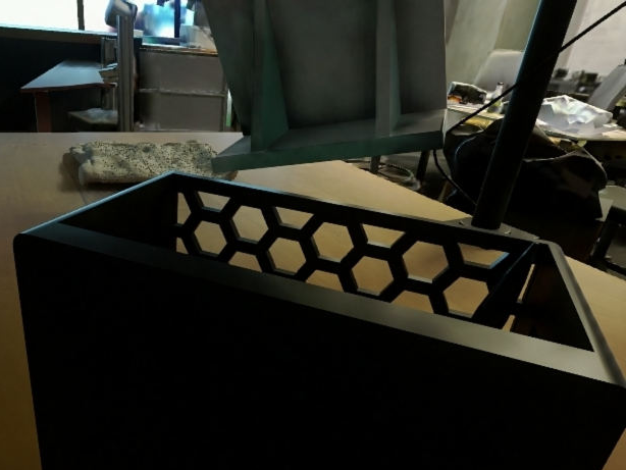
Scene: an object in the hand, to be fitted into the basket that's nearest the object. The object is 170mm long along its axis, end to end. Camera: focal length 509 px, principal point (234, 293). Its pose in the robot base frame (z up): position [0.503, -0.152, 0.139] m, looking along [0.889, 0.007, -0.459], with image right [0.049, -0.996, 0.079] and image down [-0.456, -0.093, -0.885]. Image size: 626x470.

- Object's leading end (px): (330, 147)
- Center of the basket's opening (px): (316, 234)
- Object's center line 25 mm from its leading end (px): (318, 41)
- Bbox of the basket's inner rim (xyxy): [55, 173, 596, 353]
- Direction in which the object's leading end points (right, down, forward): [0.20, 0.87, 0.44]
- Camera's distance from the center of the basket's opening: 14.3 cm
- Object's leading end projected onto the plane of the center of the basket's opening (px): (316, 233)
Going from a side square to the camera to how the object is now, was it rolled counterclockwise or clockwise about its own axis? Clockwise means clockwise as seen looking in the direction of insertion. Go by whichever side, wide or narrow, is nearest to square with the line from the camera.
Clockwise
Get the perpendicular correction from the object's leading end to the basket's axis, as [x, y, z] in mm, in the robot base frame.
[-0.9, 0.2, 0.0]
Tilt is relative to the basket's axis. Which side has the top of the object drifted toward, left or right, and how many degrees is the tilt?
Left, 16°
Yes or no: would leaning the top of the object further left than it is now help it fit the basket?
no
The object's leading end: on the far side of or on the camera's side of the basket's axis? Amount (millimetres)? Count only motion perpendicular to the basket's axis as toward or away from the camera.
Far side, 0.9 mm
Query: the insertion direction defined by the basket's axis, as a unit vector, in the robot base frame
[0.00, 0.00, -1.00]
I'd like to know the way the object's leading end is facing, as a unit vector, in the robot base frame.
[0.00, -0.27, -0.96]
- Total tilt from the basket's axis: 16°
